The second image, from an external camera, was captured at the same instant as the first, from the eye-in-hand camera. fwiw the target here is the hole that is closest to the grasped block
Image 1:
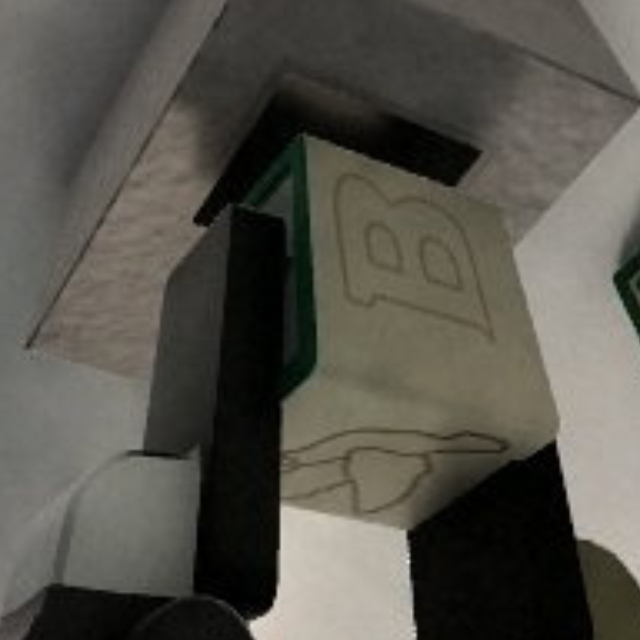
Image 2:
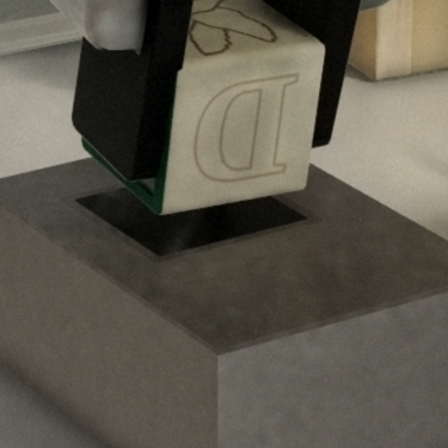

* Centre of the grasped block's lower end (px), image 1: (344, 227)
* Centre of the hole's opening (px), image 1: (334, 187)
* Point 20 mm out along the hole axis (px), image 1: (349, 305)
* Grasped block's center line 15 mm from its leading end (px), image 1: (355, 332)
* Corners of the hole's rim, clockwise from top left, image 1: (288, 71), (484, 151), (374, 285), (190, 222)
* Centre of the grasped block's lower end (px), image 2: (192, 170)
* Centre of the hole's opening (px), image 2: (190, 209)
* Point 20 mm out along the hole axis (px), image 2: (189, 106)
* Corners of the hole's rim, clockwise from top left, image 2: (73, 199), (218, 164), (308, 218), (159, 256)
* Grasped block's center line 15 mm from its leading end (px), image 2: (200, 95)
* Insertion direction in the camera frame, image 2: [0.01, 0.90, 0.43]
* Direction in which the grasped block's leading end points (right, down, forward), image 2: [-0.10, 0.86, 0.50]
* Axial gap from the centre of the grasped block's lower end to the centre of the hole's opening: 7.4 mm
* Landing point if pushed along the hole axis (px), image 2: (192, 207)
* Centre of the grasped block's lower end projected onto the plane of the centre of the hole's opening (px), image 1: (339, 187)
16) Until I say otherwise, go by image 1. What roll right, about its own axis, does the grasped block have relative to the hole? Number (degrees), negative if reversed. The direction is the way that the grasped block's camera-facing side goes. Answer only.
1
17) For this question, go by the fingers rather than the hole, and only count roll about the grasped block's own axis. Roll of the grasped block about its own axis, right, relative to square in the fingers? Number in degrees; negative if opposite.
2
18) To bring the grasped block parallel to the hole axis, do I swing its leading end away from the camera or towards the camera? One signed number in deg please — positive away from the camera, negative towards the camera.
7
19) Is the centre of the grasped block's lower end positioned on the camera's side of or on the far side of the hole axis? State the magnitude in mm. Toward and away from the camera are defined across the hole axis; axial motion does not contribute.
0.1 mm to the far side
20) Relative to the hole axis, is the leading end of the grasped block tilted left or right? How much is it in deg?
2° right
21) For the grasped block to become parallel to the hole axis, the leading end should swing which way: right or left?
Left
